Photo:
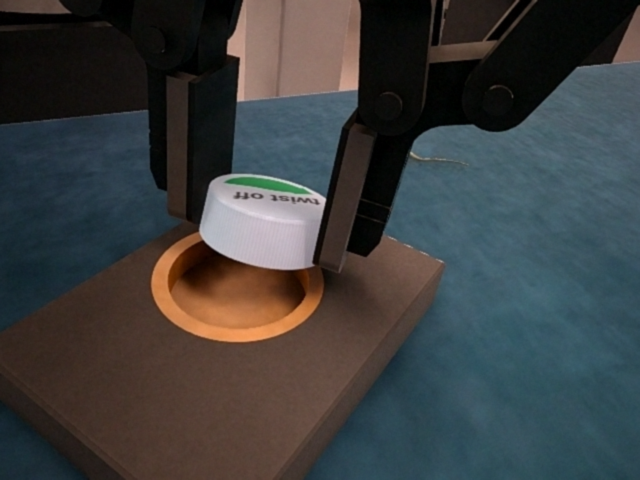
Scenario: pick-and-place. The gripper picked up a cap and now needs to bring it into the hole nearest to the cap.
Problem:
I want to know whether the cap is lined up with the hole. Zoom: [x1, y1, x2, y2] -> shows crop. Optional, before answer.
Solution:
[70, 100, 430, 460]
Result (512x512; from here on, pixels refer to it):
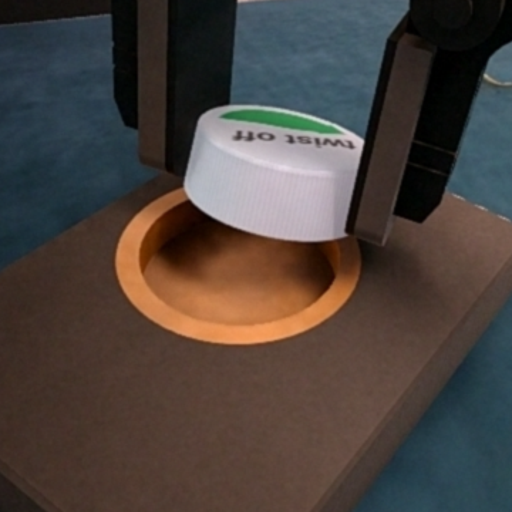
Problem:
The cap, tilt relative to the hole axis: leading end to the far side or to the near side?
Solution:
near side
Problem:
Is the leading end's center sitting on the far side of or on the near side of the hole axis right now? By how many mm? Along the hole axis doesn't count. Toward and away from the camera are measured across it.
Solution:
far side, 6.8 mm
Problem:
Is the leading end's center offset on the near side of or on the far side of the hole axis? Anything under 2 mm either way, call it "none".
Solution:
far side
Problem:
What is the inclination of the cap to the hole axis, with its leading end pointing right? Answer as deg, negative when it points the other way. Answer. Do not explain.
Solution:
-9
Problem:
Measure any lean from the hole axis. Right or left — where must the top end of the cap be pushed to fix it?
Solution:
It must be pushed to the left.
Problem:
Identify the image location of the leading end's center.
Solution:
(275, 198)
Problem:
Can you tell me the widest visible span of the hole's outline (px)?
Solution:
201 px
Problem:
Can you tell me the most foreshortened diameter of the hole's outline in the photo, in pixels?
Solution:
135 px
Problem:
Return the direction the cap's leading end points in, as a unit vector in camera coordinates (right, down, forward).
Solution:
[-0.24, 0.90, 0.37]
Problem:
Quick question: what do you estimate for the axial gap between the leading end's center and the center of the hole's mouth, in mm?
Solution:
7.0 mm
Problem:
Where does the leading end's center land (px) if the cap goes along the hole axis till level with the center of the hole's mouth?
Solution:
(274, 227)
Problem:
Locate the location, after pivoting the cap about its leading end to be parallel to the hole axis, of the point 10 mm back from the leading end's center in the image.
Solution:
(278, 153)
